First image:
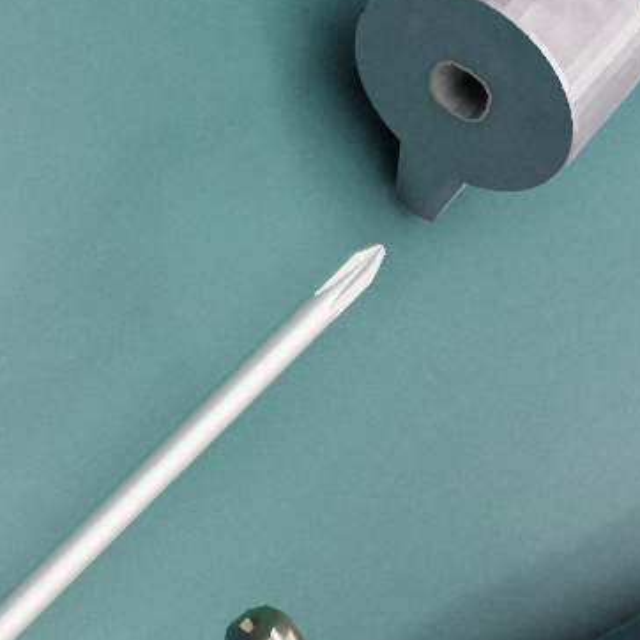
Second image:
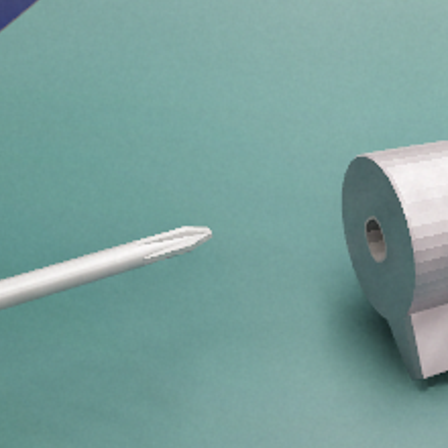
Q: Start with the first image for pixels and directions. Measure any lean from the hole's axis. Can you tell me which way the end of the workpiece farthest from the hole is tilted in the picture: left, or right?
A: Left

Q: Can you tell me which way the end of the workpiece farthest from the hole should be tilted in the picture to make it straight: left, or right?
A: Right

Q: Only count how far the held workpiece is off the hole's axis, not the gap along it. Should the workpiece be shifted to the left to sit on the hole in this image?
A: Yes

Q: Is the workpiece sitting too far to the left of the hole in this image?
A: No

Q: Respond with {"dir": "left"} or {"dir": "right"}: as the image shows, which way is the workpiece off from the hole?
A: {"dir": "right"}

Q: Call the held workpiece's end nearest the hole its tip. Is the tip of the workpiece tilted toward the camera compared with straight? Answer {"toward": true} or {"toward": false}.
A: {"toward": true}

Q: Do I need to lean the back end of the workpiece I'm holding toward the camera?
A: Yes.

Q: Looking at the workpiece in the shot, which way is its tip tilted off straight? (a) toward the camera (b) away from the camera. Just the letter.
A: a

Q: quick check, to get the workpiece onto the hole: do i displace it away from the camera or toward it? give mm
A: away from the camera, 7.9 mm

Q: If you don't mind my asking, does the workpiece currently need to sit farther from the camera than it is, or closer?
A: farther

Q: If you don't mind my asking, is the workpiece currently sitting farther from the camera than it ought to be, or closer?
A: closer
